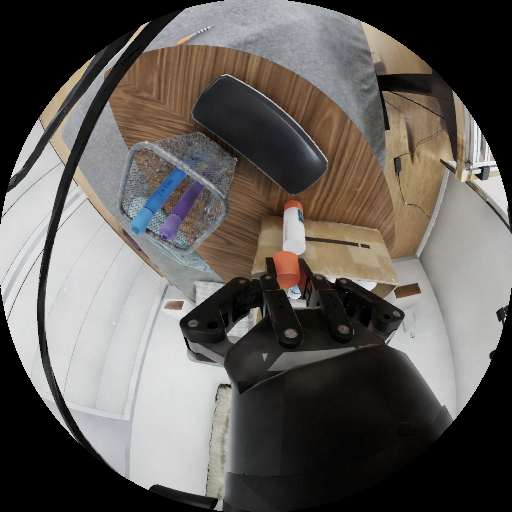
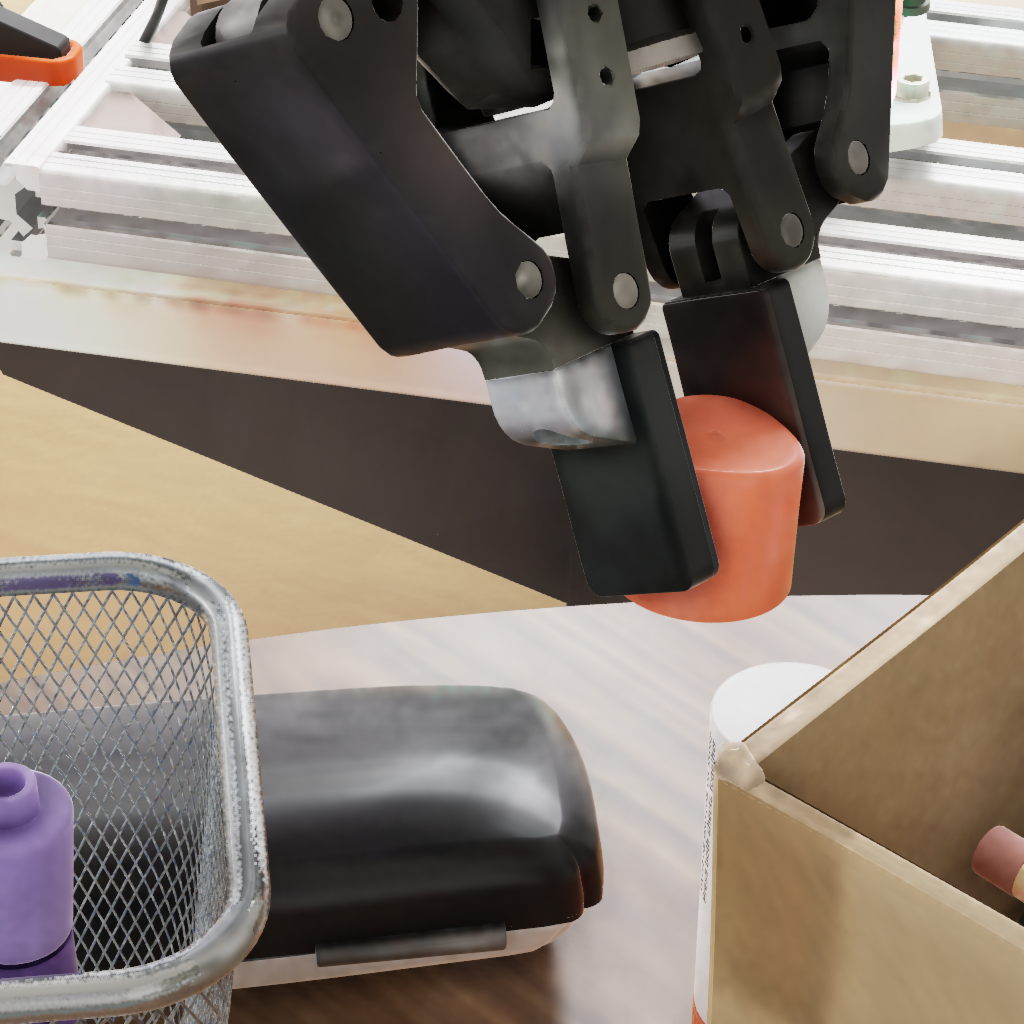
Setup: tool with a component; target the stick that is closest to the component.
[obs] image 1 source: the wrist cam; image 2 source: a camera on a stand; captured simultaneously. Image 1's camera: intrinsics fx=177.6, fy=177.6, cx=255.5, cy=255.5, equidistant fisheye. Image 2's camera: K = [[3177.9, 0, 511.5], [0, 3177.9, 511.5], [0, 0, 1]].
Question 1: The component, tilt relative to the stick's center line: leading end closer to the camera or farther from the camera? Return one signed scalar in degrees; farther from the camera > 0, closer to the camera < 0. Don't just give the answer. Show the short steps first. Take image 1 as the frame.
Leading end at (284, 260)
20 mm back along its center line: (285, 277)
If it were straight, that would be at (283, 277)
The difference has a component of 0.1 px closer to the camera
At about 0.6 px/mm, that's 0.1 / 0.6 = 0.2 mm
Its rear end leans asin(0.2 / 20) = 1° that way, so its leading end points farther from the camera
Answer: 1
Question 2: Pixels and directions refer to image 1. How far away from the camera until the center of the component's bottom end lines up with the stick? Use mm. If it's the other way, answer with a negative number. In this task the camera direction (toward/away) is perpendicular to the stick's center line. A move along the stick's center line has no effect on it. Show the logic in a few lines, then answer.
Image 1: leading end at (284, 260), stick at (294, 248)
Image 2: leading end at (699, 576), stick at (793, 711)
Let g be the gap along the axis, d the offset away from image 1's camera, and s the offset to the right in image 1
s ≈ -10.4 mm
In image 1 it looks 11.8 mm out along the axis: 0.74 g + 0.67 d + 0.02 s = 11.8
In image 2 it looks 19.5 mm out along the axis: 0.79 g - 0.28 d + 0.55 s = 19.5
Solving: g = 27.5 mm, d = -12.5 mm
Answer: 12.5
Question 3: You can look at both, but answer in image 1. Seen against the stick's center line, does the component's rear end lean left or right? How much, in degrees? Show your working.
Leading end at (284, 260)
20 mm back along its center line: (285, 277)
If it were straight, that would be at (283, 277)
The difference has a component of 2.3 px right
At about 1.1 px/mm, that's 2.3 / 1.1 = 2.1 mm
Its rear end leans asin(2.1 / 20) = 6° that way, so its leading end points left
Answer: right, 6°
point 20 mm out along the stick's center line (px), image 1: (294, 262)
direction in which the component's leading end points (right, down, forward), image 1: [0.03, -0.76, 0.65]
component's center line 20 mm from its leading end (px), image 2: (711, 461)
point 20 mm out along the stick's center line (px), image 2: (801, 610)
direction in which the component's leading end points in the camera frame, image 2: [-0.06, 0.87, 0.49]
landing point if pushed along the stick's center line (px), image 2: (692, 717)
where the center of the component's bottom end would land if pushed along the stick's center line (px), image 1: (284, 240)
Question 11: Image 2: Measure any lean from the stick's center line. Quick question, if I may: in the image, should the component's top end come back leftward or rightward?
It should come back 2° leftward.
